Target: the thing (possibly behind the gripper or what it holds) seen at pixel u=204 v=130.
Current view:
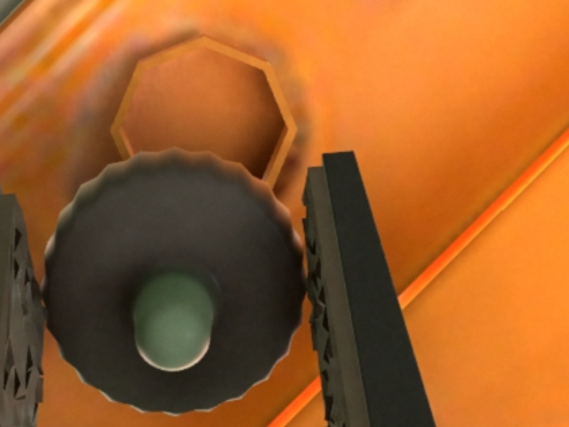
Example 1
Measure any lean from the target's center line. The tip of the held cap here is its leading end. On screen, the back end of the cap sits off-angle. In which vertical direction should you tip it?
Up

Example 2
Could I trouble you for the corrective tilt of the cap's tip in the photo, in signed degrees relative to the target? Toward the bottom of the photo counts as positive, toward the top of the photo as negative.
+6°

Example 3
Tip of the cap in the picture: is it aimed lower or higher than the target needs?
higher

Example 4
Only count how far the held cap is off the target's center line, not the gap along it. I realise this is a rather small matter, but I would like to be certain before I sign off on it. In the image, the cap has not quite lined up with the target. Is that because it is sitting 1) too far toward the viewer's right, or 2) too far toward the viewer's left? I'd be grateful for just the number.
2

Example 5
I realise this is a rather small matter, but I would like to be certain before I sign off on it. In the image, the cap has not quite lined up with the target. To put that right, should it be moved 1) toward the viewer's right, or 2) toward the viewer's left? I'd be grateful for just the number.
1

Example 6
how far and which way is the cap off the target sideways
4 mm left

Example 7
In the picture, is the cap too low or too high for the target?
It's too low in the picture.

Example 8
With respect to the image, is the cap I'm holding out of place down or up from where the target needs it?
down

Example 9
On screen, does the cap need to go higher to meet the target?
Yes
